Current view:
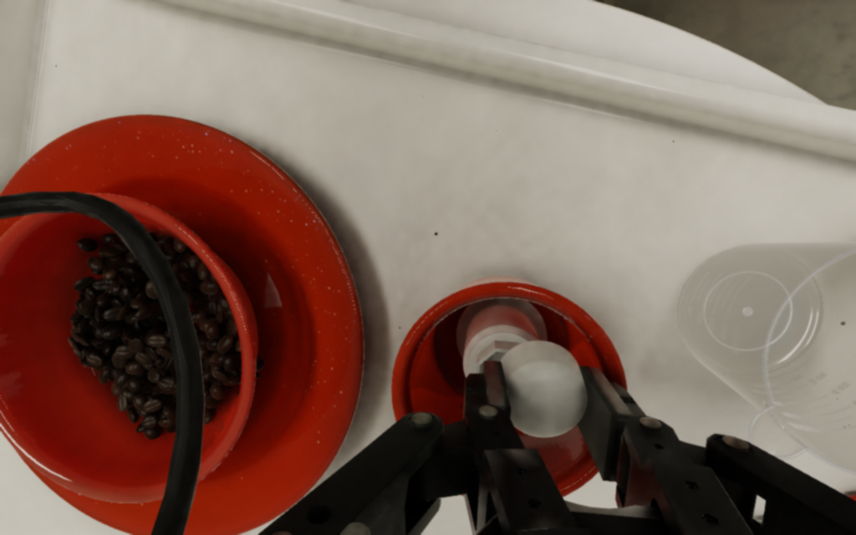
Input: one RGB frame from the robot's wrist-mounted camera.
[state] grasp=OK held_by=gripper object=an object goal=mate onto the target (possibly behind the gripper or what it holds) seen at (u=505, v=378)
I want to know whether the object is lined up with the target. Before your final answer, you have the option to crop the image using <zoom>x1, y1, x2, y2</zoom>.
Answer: <zoom>430, 260, 650, 480</zoom>
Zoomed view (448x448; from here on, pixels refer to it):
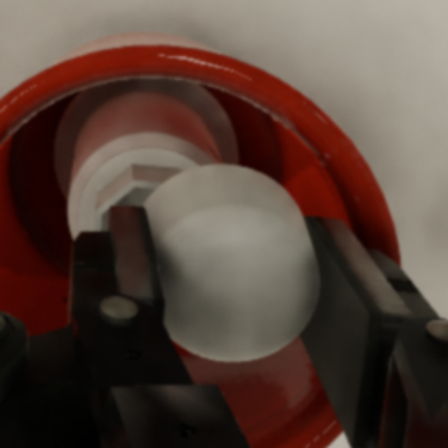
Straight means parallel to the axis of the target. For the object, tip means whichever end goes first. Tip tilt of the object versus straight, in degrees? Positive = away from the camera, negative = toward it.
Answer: -9°
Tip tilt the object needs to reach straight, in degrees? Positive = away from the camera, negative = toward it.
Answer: +9°
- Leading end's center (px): [218, 244]
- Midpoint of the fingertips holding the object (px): [215, 260]
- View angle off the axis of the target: 20°
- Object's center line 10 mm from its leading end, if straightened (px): [225, 264]
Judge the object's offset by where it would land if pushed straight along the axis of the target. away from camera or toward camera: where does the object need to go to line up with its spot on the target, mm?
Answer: away from camera, 2.8 mm
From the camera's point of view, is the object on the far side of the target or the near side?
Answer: The near side
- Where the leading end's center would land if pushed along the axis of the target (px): [210, 218]
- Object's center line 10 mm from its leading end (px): [227, 273]
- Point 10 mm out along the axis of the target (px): [156, 259]
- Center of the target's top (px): [154, 241]
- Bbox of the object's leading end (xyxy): [131, 164, 306, 320]
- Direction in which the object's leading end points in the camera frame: [0.09, -0.25, 0.96]
